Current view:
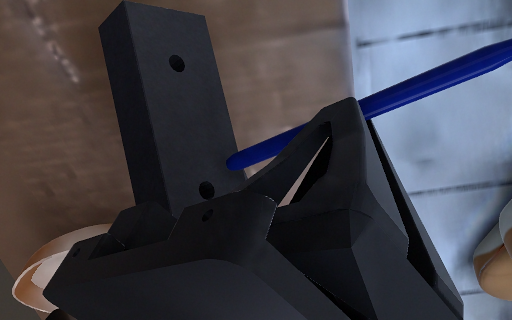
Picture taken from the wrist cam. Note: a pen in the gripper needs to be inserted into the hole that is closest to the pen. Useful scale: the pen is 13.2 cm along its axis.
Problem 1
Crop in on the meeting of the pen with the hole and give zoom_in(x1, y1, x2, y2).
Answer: zoom_in(180, 110, 290, 220)
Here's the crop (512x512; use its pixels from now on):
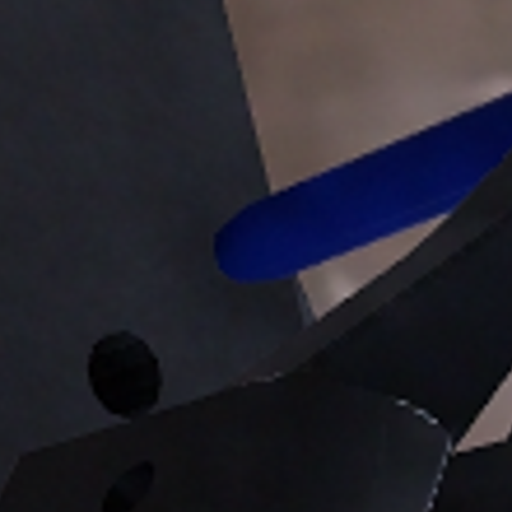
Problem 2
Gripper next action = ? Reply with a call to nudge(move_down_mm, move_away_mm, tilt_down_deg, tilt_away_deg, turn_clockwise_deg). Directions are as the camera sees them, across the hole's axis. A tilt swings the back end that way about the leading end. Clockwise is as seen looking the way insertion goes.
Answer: nudge(7.1, -11.6, 0, -7, 0)
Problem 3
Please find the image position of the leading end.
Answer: (235, 253)
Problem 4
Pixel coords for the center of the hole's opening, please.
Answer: (125, 374)
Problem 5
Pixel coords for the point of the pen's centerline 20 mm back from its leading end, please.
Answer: (388, 191)
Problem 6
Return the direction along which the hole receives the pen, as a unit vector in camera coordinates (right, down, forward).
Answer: [-0.67, 0.26, 0.69]
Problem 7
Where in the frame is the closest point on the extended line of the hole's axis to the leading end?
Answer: (177, 355)
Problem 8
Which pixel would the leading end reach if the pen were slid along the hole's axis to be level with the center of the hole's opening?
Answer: (183, 275)
